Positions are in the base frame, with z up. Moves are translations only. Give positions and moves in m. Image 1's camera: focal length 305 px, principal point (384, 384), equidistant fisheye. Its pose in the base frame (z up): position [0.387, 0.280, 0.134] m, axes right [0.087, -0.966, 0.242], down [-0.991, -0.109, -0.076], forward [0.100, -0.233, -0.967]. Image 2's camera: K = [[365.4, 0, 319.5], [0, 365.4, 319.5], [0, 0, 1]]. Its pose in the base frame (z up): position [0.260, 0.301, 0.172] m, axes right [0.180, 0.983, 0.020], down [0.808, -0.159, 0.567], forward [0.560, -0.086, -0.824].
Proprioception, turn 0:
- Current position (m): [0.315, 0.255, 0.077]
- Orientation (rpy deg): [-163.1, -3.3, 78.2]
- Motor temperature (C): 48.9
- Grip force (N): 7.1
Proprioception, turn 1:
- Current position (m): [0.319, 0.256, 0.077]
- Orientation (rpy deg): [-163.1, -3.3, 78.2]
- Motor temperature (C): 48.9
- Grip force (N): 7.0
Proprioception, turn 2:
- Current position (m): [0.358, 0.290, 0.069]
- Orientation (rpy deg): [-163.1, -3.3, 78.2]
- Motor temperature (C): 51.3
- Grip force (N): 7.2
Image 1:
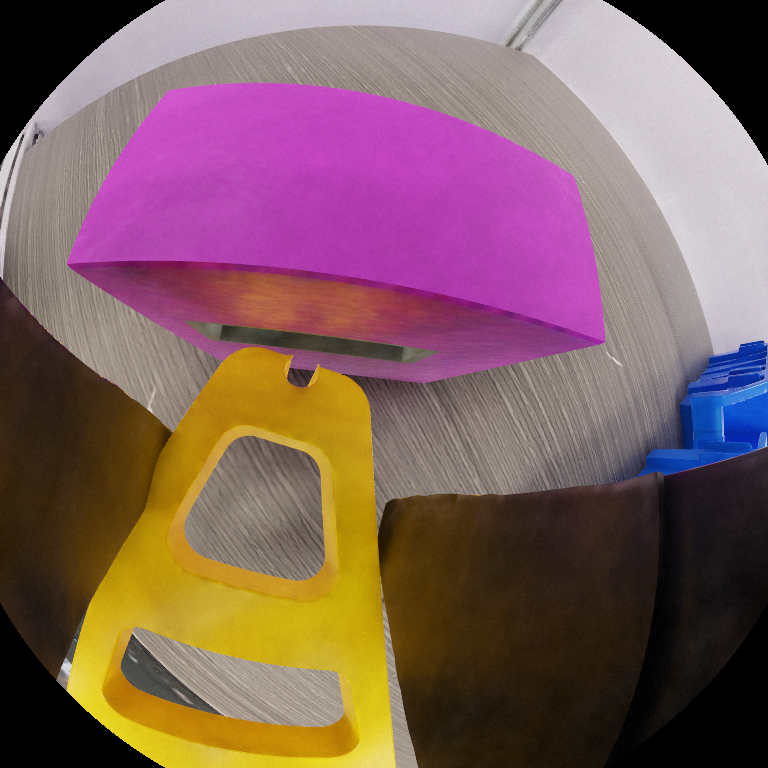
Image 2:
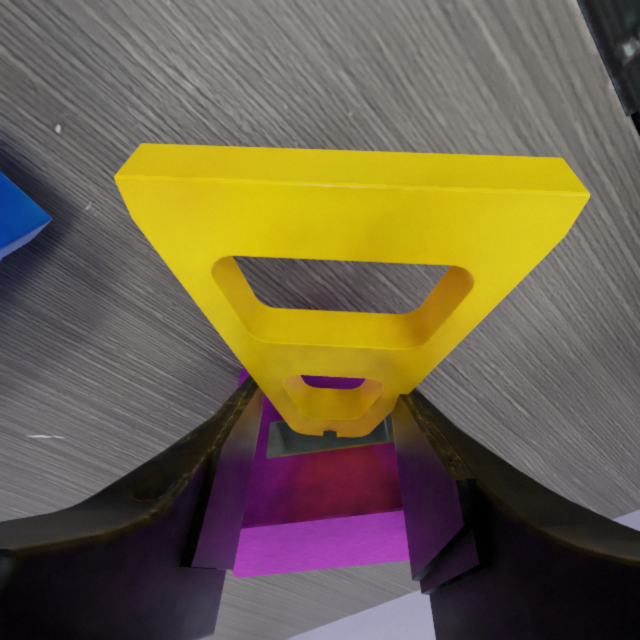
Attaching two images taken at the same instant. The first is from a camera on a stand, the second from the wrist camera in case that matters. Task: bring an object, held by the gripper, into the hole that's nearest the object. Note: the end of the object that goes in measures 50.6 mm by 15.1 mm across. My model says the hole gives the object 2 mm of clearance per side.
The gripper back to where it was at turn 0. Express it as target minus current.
[-0.043, -0.035, 0.008]

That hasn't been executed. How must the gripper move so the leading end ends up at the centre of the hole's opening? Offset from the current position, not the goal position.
[0.007, -0.002, 0.000]

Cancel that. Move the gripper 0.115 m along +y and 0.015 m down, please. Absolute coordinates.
[0.358, 0.405, 0.054]
